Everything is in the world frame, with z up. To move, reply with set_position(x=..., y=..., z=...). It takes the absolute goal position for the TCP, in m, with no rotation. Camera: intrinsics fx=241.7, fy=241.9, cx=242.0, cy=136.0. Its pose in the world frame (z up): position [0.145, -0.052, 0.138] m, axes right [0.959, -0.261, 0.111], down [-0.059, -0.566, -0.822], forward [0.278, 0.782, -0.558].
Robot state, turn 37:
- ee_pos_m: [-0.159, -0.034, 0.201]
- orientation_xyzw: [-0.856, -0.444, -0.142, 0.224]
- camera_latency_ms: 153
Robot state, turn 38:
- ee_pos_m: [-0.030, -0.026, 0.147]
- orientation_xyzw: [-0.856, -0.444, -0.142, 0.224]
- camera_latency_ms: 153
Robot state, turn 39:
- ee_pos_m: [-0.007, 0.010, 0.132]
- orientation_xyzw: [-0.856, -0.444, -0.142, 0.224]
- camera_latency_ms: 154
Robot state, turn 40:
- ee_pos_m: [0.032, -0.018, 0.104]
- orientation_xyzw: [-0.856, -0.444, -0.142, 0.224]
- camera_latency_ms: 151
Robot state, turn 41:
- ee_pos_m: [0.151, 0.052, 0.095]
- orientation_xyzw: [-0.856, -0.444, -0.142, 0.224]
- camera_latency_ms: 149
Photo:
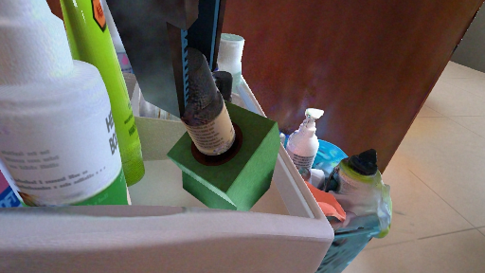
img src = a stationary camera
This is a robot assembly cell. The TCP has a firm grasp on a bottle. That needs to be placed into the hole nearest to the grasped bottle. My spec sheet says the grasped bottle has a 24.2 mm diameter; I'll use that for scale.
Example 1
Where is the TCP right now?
[0.151, 0.052, 0.095]
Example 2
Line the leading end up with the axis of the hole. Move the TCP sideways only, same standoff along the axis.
set_position(x=0.151, y=0.052, z=0.095)
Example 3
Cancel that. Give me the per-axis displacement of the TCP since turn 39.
[0.158, 0.042, -0.037]
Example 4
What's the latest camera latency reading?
149 ms
